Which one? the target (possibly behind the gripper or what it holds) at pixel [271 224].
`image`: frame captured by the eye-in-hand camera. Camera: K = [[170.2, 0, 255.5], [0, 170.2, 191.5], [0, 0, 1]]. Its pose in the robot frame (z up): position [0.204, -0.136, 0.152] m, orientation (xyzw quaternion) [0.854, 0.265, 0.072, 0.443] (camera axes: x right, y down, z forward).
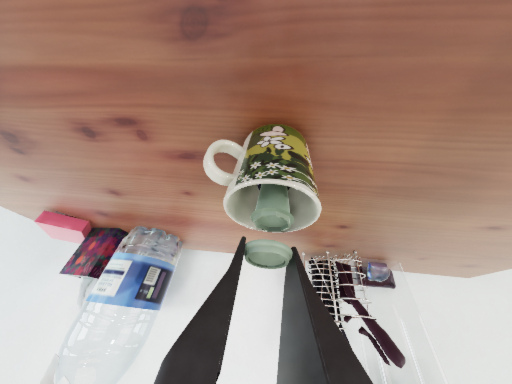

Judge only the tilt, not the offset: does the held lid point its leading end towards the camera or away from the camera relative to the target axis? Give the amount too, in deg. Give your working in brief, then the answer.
If it were straight, the held lid would be seen about 72° from end-on
It's seen about 66° from end-on
Its tail end leans 72 - 66 = 6° towards the camera, so its leading end points away from the camera
Answer: 6° away
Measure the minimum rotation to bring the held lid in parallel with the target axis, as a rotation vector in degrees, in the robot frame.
[5, 3, 0]
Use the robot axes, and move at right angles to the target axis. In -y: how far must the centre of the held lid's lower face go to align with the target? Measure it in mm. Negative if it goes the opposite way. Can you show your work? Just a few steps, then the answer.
Move right ≈ 1.9 mm, along [0.84, 0.55, 0.00]
Move away from the camera ≈ -0.7 mm, along [0.55, -0.84, 0.00]
y: 1.9 × 0.55 + -0.7 × -0.84 = 1.6 mm
Answer: -1.6
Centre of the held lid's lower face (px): [267, 251]
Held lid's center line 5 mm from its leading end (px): [266, 257]
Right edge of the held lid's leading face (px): [292, 253]
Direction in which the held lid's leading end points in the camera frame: [0.11, -0.73, 0.68]
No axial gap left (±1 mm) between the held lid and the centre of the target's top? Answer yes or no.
No
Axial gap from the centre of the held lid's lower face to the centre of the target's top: 21.5 mm
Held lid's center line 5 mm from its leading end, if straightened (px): [266, 258]
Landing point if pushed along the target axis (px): [269, 224]
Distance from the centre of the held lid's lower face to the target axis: 2.1 mm
